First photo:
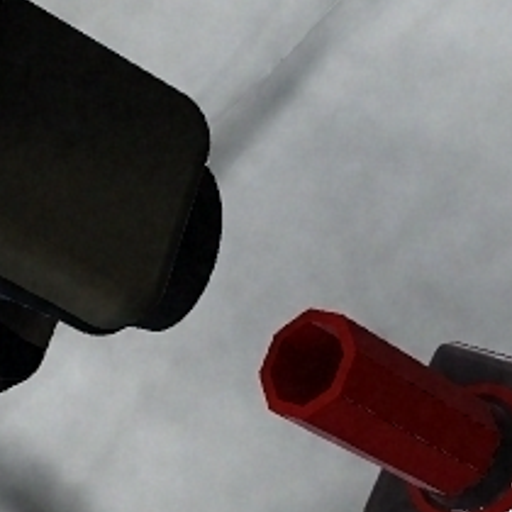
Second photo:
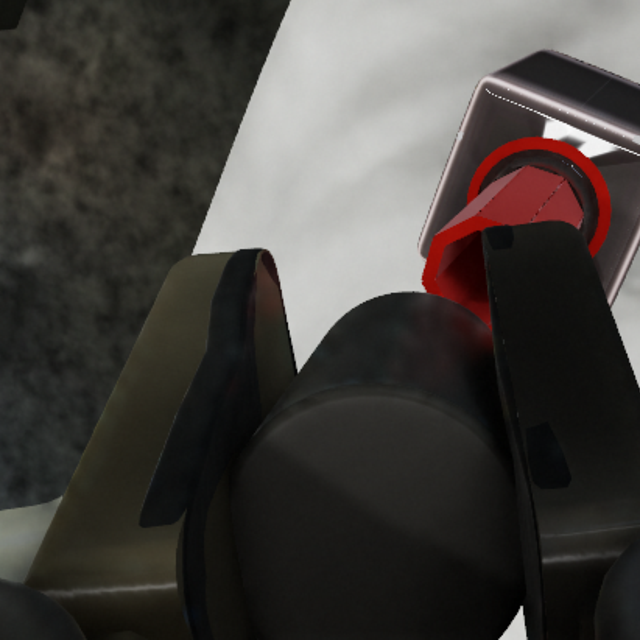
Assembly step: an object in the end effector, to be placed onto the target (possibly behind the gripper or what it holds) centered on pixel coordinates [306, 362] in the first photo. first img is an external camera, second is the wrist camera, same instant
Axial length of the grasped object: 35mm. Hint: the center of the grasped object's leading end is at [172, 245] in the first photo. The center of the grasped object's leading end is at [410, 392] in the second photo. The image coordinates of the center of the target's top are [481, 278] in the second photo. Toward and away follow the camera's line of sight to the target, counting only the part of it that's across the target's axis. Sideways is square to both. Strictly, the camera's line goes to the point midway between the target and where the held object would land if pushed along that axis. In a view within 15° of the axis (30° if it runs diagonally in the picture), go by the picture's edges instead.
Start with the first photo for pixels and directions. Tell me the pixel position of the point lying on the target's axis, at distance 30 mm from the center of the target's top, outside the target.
[103, 250]
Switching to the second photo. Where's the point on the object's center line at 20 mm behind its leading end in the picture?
[394, 462]
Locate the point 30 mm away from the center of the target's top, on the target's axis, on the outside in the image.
[401, 385]
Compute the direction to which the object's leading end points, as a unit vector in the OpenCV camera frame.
[0.02, -0.12, 0.99]
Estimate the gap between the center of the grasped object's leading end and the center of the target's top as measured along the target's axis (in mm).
23
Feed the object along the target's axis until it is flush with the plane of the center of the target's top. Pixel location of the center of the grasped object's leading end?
[469, 310]
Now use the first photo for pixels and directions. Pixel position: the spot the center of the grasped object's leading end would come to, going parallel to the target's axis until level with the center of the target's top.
[319, 331]
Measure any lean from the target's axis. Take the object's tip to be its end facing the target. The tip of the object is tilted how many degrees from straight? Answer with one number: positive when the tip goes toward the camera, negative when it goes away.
+6°
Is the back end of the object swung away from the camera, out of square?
Yes
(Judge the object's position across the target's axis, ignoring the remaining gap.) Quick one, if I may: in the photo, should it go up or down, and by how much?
Down, 4 mm
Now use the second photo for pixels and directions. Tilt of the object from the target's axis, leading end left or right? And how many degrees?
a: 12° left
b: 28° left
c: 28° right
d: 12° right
a
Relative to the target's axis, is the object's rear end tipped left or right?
Right
